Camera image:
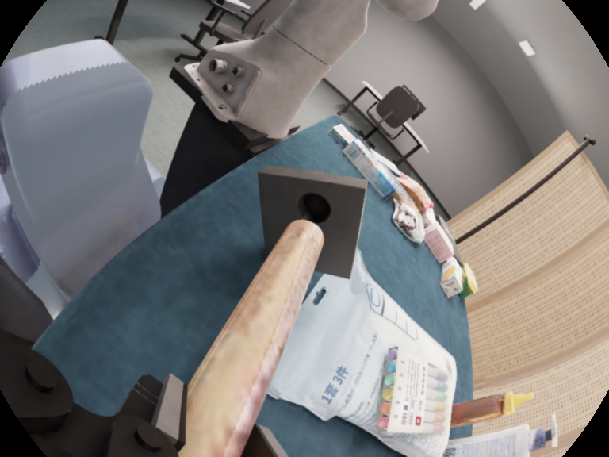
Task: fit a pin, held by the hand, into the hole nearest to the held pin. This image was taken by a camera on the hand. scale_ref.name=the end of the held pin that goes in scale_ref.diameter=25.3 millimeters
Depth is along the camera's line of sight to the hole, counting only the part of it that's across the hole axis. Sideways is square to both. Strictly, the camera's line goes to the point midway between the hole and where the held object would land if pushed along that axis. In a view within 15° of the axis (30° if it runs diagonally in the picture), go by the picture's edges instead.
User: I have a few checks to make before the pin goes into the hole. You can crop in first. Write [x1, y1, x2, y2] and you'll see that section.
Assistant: [180, 150, 380, 350]
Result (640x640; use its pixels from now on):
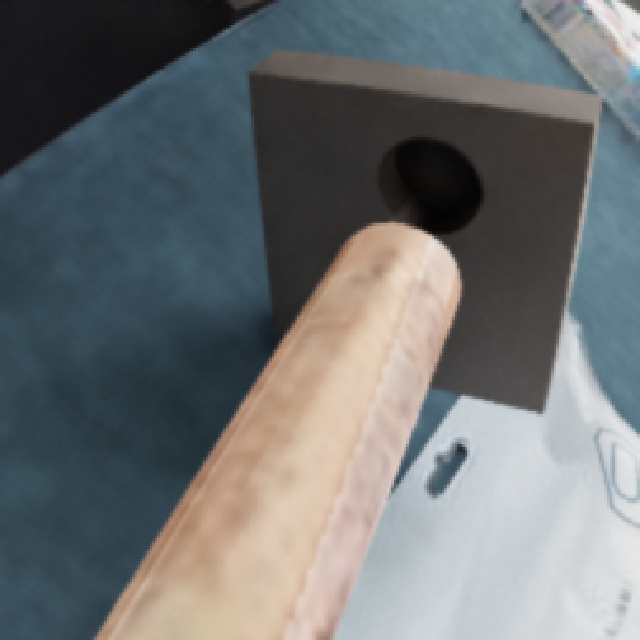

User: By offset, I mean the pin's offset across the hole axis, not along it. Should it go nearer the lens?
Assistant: No

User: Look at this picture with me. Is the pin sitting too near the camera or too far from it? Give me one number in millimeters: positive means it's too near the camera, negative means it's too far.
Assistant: +5.9 mm

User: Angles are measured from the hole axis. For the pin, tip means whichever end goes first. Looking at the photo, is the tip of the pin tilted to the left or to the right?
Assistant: To the left.

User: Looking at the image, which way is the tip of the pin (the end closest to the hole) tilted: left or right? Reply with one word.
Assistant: left

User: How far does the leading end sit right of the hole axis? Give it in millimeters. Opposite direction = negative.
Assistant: 4.8

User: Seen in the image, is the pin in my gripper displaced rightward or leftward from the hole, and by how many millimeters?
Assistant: Rightward, 4.8 mm

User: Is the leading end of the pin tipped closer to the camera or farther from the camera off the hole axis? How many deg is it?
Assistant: 5 deg farther

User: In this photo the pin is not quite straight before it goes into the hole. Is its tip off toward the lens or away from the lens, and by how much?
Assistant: Away from the lens, 5°

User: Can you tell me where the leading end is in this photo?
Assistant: (401, 273)

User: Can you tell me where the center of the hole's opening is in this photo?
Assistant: (428, 187)

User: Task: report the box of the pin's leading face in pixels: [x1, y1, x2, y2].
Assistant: [343, 219, 461, 323]

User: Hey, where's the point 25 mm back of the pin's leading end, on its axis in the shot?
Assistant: (364, 348)

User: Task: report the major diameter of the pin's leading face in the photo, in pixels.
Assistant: 121

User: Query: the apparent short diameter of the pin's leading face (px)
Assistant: 99

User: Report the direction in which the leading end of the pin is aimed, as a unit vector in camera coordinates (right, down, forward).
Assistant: [0.26, -0.49, 0.83]

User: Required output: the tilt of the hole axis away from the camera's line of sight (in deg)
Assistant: 34

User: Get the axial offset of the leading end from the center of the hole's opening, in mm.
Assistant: 40.5

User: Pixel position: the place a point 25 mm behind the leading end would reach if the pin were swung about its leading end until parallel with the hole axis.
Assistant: (354, 353)

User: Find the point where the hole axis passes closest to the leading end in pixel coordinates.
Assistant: (369, 280)

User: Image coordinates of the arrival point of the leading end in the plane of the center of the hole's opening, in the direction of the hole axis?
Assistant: (456, 180)
